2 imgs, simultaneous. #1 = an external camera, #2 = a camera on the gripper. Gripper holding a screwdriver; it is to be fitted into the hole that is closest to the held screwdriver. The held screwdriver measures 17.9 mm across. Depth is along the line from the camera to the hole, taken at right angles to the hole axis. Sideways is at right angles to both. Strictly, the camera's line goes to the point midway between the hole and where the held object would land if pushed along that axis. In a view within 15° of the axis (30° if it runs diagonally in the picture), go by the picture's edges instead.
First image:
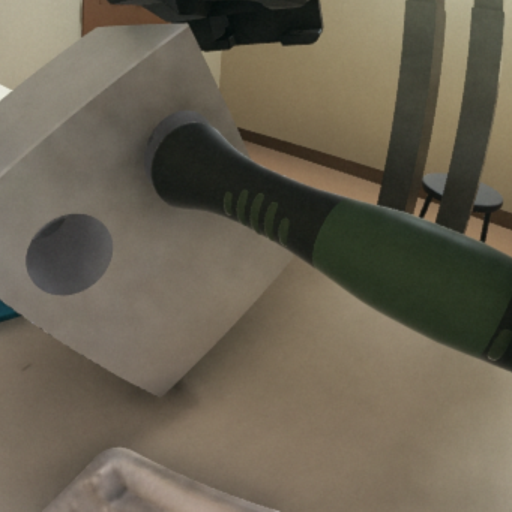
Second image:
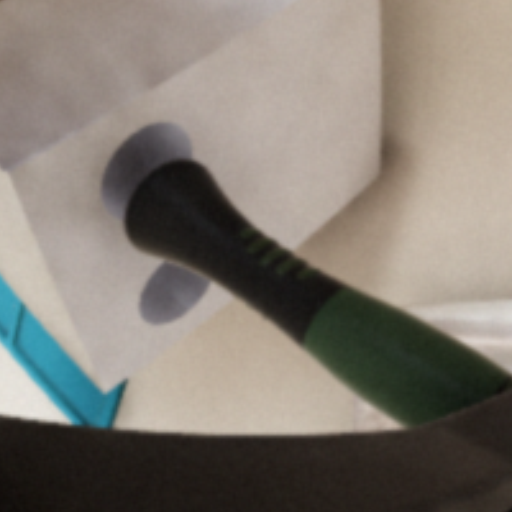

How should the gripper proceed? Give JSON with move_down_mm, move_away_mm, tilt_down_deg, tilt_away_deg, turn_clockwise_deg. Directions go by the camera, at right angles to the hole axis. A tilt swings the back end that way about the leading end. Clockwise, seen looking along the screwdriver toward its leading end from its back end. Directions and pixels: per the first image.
{"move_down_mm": -1.6, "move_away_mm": 2.5, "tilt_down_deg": 0, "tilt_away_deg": -1, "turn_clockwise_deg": 0}
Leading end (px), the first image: x=182, y=162
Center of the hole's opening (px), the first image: x=182, y=153
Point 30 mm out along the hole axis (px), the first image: x=287, y=201
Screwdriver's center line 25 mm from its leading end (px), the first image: x=274, y=205
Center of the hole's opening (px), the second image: x=148, y=172
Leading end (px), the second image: x=160, y=200
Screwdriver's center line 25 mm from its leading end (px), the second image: x=267, y=277
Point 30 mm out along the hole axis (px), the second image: x=275, y=264
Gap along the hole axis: 4 mm
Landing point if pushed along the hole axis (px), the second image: x=144, y=187
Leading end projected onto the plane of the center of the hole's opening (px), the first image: x=170, y=156
